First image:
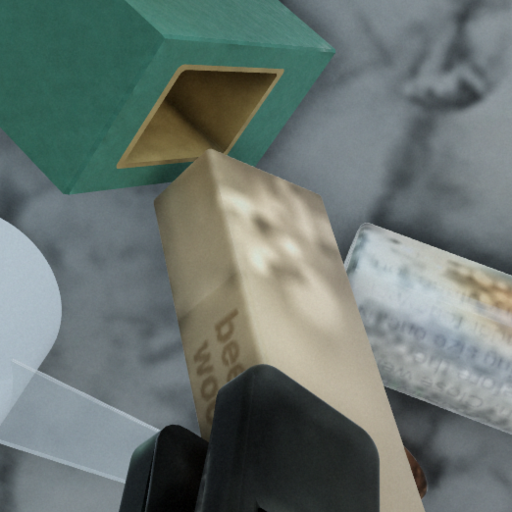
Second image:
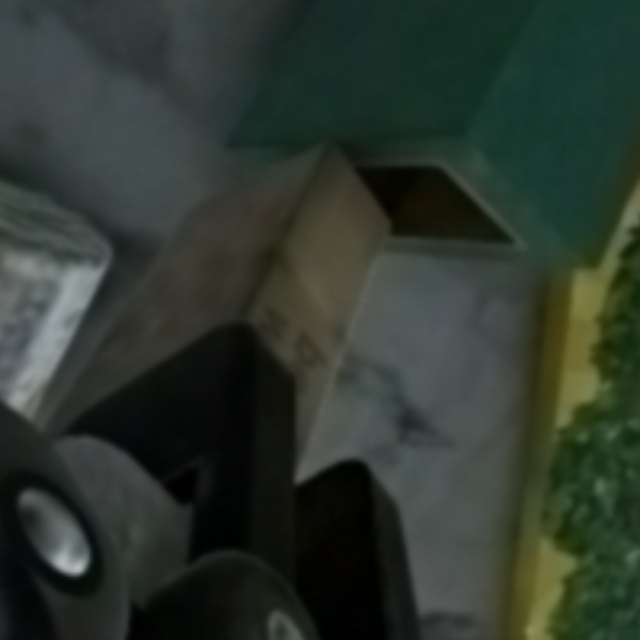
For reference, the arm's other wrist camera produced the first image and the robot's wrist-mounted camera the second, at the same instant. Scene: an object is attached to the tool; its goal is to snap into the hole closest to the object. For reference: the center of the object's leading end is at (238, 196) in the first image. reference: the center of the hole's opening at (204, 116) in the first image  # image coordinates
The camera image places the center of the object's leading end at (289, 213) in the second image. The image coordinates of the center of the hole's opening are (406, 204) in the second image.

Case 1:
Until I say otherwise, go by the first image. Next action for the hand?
Swing the object's rear end 24 degrees toward the top of the picture and 22 degrees away from the viewer, pivoting on its leading end. Shift the object 5.4 mm toward the top of the picture and 12.0 mm toward the viewer. Then guide it straight in.
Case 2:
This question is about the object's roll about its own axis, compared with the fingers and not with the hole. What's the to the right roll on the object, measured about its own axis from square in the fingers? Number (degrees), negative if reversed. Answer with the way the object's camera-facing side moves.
0
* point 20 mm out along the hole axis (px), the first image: (295, 202)
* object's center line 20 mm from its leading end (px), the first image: (265, 299)
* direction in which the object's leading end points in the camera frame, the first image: [-0.20, -0.78, 0.59]
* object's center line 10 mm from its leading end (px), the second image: (265, 259)
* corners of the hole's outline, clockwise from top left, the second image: (305, 167), (438, 164), (519, 245), (380, 235)
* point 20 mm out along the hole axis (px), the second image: (335, 333)
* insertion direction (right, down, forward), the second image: [0.47, -0.82, 0.33]
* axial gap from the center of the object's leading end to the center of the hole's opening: 8.6 mm
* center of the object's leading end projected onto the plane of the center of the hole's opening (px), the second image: (319, 161)
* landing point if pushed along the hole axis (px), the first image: (203, 162)
